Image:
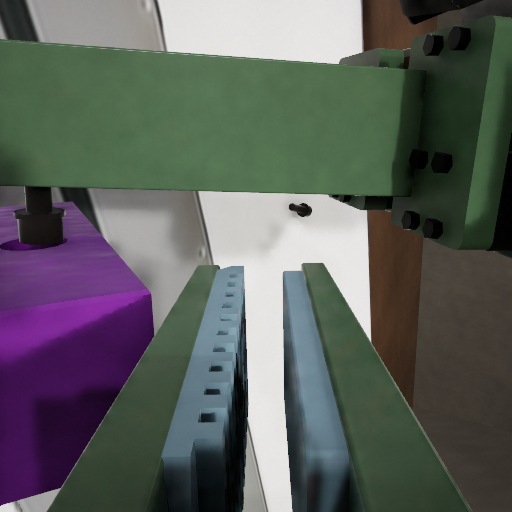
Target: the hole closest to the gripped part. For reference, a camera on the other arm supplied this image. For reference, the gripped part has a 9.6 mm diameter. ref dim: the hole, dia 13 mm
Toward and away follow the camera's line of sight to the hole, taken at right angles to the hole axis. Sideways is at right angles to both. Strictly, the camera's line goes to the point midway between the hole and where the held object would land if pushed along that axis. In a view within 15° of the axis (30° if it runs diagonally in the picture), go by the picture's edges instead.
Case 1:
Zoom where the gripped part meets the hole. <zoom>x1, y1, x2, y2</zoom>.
<zoom>0, 130, 160, 290</zoom>
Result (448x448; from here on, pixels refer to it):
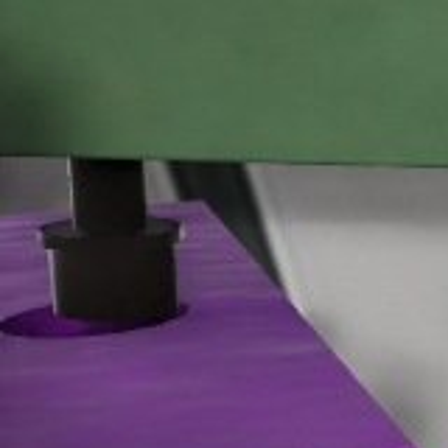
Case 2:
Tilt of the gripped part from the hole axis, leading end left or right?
left
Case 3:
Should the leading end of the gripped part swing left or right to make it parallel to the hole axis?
right
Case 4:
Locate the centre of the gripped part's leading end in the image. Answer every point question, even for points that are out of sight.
(117, 308)
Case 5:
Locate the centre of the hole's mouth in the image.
(95, 316)
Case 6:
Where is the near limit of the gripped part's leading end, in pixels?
(119, 321)
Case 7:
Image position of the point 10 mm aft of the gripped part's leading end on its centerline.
(107, 170)
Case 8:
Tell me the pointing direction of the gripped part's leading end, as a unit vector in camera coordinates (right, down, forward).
[-0.03, 0.97, 0.25]
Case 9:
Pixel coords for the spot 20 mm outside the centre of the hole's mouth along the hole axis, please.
(58, 33)
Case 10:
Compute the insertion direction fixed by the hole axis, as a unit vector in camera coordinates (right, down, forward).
[0.02, 0.97, 0.25]
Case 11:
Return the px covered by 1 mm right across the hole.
15.0
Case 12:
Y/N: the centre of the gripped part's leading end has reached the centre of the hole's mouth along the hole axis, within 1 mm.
yes
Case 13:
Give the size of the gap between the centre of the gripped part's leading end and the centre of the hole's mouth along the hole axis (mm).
0.5 mm
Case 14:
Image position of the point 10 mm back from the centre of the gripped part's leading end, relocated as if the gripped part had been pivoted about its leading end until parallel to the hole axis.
(99, 170)
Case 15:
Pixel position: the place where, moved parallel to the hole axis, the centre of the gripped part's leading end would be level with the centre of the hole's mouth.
(118, 315)
